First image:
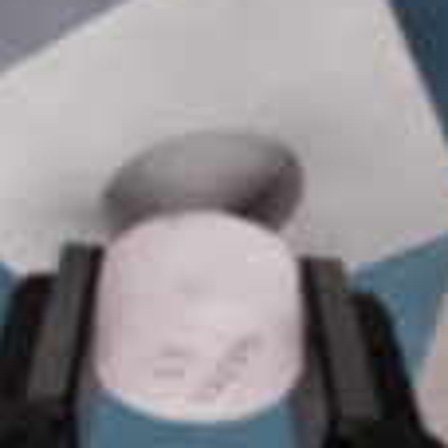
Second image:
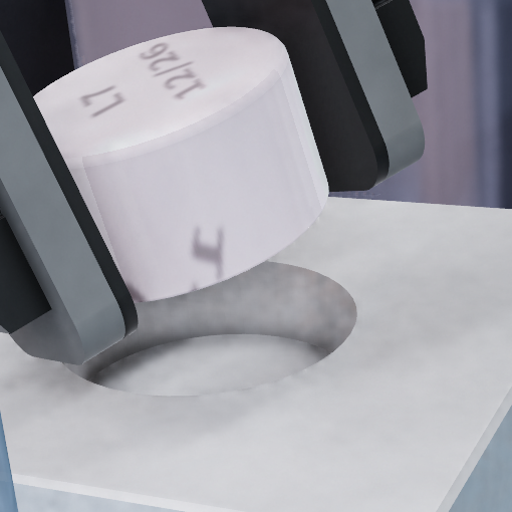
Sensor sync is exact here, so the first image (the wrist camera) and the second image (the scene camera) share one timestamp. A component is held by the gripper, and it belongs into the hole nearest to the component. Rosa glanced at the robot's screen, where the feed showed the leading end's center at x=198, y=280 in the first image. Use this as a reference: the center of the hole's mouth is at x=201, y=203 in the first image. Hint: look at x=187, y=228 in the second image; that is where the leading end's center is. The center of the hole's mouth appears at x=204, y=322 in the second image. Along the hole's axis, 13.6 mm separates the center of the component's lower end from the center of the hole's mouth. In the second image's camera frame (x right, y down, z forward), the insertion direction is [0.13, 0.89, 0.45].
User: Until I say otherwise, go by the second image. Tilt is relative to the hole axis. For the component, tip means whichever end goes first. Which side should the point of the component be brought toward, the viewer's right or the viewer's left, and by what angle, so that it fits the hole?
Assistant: The viewer's left, 11.2°
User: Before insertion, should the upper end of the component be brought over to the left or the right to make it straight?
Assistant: right
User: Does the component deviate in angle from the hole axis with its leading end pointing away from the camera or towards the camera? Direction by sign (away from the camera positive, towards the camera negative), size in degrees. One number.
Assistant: 1.4
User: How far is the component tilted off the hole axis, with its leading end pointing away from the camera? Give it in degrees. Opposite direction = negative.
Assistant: 1.4
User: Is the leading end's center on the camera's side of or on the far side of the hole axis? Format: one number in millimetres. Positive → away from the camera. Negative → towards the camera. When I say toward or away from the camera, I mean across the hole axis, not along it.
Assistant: -4.1
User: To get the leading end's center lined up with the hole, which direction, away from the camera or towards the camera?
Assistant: Away
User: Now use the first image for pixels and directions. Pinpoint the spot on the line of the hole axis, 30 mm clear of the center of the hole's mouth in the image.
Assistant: x=235, y=356
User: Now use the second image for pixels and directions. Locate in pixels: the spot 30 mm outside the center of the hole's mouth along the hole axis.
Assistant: x=175, y=74
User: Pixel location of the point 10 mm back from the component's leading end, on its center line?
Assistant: x=160, y=147
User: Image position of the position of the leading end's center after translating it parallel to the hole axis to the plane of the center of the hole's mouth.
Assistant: x=200, y=338
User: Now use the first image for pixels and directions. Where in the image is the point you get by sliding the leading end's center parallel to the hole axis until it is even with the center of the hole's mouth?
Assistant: x=185, y=216
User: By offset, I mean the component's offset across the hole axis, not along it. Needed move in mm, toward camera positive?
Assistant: 2.6 mm
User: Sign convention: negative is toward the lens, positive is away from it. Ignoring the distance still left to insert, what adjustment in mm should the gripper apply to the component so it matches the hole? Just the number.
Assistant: -2.6
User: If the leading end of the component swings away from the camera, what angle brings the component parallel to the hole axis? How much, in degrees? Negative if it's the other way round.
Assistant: -6.6
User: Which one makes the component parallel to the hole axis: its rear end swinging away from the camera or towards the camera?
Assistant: Away
